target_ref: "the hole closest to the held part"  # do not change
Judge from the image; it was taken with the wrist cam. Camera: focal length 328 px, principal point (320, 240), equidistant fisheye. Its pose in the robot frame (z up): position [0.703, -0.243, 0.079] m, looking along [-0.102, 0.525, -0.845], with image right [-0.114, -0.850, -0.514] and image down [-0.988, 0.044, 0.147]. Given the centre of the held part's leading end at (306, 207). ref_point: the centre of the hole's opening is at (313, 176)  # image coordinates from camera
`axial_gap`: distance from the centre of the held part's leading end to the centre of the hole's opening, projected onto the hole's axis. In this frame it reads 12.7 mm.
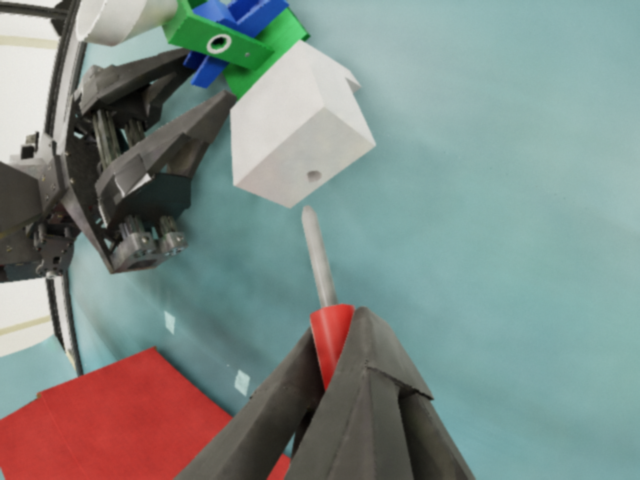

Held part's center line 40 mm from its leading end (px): (333, 318)
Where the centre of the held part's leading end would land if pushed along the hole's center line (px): (300, 178)
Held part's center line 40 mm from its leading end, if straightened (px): (332, 319)
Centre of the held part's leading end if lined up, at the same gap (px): (320, 204)

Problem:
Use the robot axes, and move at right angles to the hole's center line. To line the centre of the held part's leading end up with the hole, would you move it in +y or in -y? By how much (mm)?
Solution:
-y, 3.7 mm

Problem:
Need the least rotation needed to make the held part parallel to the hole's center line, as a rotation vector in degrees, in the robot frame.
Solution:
[0, -1, -1]

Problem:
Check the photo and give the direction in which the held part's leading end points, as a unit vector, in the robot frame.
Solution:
[0.81, 0.39, -0.43]

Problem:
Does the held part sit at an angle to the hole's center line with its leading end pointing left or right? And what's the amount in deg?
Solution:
Left, 0.5°

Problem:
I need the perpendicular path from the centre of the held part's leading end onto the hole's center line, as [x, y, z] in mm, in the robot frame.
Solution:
[0.3, -3.7, -2.7]
